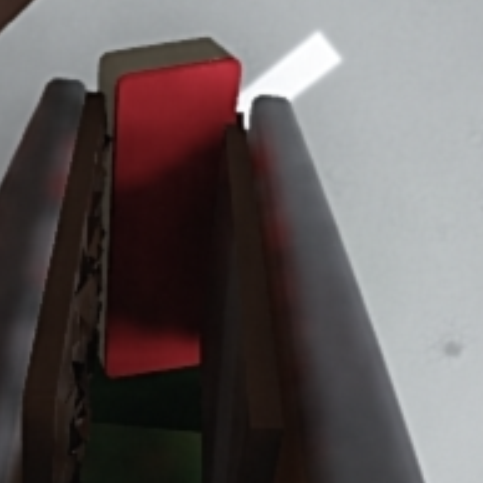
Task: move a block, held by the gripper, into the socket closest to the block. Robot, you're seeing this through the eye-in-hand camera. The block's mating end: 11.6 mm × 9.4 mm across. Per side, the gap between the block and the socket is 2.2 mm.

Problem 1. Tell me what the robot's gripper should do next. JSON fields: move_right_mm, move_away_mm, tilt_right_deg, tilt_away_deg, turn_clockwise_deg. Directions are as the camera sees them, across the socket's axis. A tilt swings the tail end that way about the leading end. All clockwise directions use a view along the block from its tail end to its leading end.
{"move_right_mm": 0.1, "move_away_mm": -0.2, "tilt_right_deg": 0, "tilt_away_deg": 0, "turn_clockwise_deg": 19}

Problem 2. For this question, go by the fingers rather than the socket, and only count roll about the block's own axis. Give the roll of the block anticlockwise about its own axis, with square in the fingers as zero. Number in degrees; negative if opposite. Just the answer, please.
15

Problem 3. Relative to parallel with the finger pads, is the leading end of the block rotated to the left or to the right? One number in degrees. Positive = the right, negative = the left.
1

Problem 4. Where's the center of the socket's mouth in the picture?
[144, 391]

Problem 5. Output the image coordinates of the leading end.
[145, 352]

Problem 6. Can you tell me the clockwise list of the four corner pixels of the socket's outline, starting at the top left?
[82, 353], [216, 366], [212, 433], [65, 419]

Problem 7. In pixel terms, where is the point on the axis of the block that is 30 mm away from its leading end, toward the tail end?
[162, 88]

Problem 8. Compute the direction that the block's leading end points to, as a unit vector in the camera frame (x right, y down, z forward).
[-0.05, 0.85, 0.52]

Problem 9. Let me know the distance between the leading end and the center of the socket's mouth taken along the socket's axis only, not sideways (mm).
5.1 mm

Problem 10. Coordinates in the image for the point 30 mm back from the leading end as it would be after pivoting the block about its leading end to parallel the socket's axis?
[162, 87]

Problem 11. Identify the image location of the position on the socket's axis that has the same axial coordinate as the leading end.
[146, 353]

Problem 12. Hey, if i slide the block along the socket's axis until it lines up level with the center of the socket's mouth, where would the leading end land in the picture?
[143, 390]

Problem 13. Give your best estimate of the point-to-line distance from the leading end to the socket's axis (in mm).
0.2 mm
